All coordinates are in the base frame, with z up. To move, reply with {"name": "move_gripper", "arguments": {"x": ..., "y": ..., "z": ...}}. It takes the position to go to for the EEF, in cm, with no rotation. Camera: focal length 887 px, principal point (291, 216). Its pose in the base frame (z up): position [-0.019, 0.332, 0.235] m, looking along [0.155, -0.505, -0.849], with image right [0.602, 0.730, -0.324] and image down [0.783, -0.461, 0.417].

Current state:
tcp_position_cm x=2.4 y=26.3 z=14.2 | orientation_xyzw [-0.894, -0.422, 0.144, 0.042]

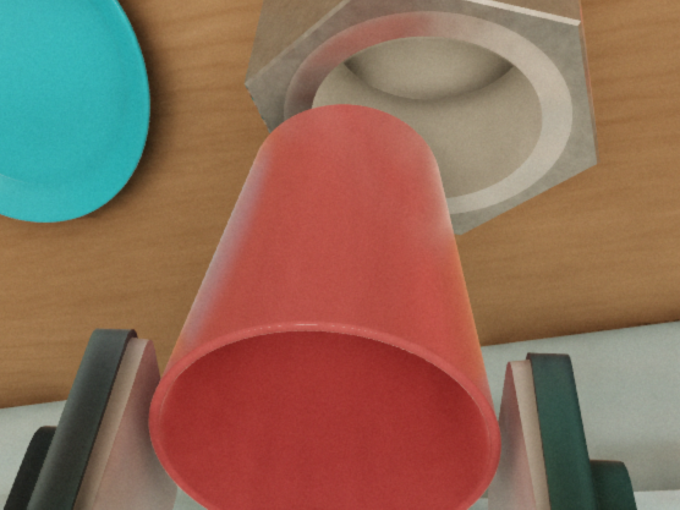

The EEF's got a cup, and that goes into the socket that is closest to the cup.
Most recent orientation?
[-0.894, -0.422, 0.144, 0.042]

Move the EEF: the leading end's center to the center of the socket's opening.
{"name": "move_gripper", "arguments": {"x": 2.4, "y": 27.7, "z": 13.3}}
